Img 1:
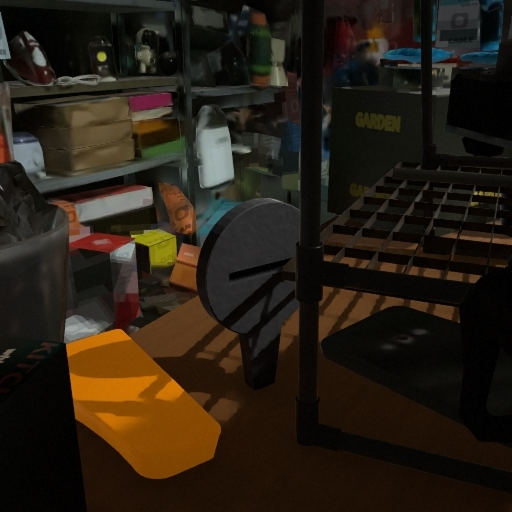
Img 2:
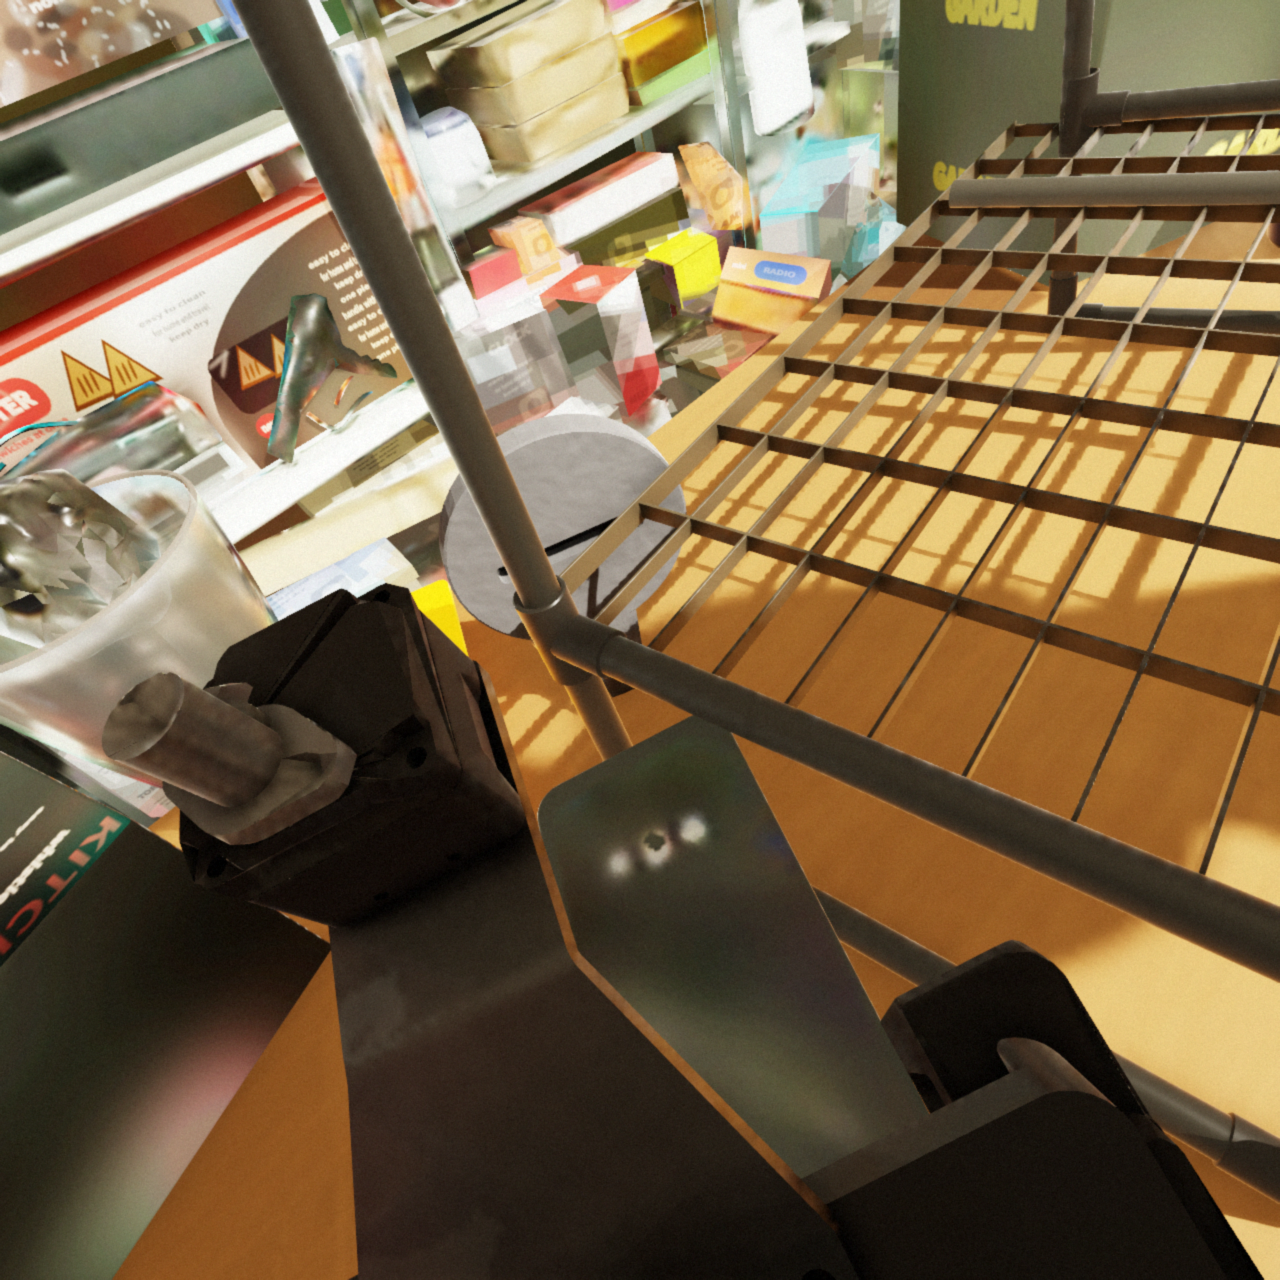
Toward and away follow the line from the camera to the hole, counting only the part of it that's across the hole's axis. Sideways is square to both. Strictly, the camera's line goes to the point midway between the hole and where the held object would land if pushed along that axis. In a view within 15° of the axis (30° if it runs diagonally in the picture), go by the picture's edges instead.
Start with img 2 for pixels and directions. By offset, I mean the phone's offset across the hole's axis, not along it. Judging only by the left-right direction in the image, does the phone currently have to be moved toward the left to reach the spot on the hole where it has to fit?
No
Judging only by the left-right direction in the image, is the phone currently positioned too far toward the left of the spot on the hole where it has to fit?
Yes
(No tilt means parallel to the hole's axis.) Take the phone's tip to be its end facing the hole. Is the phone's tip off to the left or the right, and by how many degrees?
The right, 3°
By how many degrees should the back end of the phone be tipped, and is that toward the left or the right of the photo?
3°, toward the right.
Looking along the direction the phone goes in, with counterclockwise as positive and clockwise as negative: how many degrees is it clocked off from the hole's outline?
8°
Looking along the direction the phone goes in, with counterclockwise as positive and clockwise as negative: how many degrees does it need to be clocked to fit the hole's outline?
-8°
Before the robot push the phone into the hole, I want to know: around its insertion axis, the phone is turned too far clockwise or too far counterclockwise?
Too far counterclockwise
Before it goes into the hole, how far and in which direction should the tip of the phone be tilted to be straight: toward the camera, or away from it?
8° toward the camera
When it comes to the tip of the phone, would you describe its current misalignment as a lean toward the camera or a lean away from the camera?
Away
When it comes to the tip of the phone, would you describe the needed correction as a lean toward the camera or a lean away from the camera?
Toward
